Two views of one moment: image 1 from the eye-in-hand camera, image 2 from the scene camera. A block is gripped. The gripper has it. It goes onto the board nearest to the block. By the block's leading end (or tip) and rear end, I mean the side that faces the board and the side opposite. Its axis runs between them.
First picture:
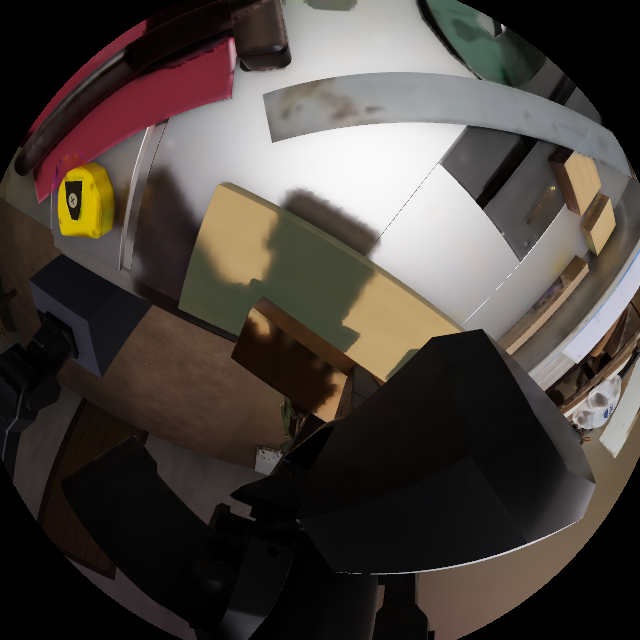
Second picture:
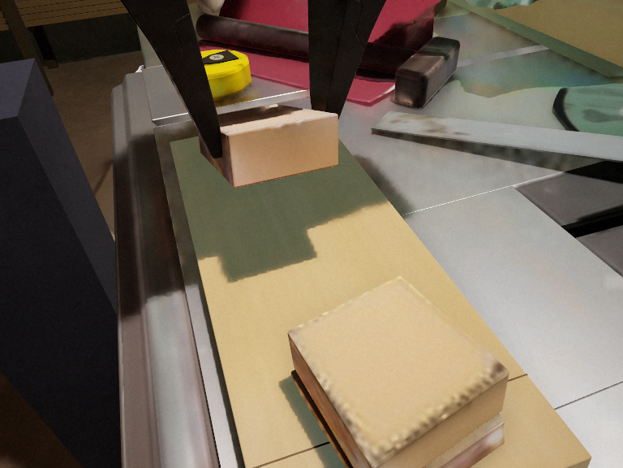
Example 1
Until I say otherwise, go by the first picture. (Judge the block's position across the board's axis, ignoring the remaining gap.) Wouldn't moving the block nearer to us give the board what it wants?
No

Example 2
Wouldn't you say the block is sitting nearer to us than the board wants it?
Yes

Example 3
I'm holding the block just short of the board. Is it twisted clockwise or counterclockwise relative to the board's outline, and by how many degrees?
Counterclockwise, 2.9 degrees.

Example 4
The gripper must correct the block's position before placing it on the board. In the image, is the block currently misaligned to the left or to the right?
To the left

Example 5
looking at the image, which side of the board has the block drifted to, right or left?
left

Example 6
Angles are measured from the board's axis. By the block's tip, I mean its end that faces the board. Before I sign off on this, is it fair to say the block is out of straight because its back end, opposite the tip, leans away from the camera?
No

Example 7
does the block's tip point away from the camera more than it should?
yes

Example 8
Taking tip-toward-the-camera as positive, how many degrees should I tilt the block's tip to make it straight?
13.9 degrees

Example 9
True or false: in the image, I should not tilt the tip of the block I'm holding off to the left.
False

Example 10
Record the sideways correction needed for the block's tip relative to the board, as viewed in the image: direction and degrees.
Left, 16.1°

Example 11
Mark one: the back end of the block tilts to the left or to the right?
left
